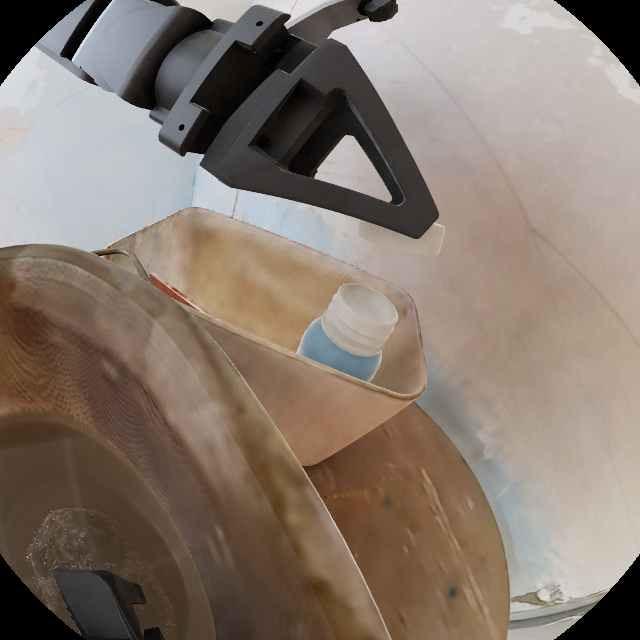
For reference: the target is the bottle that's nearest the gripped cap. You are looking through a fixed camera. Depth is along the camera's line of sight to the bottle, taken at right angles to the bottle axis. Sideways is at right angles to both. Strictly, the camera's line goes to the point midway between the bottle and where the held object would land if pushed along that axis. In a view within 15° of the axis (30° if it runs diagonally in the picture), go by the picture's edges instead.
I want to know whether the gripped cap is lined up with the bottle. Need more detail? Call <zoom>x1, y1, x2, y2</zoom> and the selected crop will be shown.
<zoom>270, 140, 480, 350</zoom>
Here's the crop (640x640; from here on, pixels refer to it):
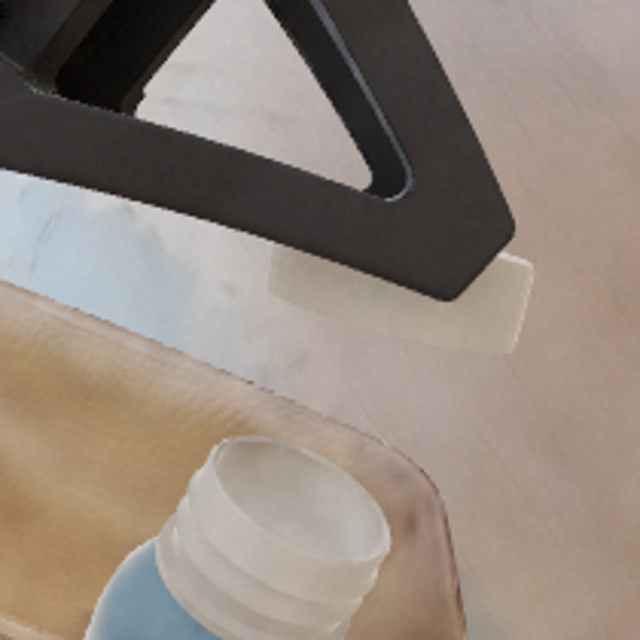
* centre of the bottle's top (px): (303, 494)
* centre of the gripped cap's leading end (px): (389, 313)
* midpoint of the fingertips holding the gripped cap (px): (453, 251)
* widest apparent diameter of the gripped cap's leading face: 257 px
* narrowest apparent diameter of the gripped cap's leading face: 35 px
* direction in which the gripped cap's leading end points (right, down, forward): [-0.15, 0.88, 0.45]
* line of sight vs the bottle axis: 62°
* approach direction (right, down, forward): [-0.34, 0.73, 0.59]
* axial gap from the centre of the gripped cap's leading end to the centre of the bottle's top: 33.3 mm
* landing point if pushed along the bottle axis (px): (301, 475)

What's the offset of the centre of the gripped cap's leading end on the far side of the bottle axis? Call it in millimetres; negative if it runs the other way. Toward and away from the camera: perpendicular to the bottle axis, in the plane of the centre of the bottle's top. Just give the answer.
5.5

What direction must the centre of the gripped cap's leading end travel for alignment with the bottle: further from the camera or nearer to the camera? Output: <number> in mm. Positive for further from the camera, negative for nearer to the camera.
-5.5

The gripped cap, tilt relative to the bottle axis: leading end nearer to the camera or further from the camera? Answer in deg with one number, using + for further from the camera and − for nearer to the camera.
-6

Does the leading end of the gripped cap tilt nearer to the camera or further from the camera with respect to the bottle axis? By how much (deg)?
6° nearer

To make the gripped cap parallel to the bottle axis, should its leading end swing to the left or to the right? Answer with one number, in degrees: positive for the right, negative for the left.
-15

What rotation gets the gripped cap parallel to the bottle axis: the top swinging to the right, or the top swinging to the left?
right
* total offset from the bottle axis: 5.8 mm
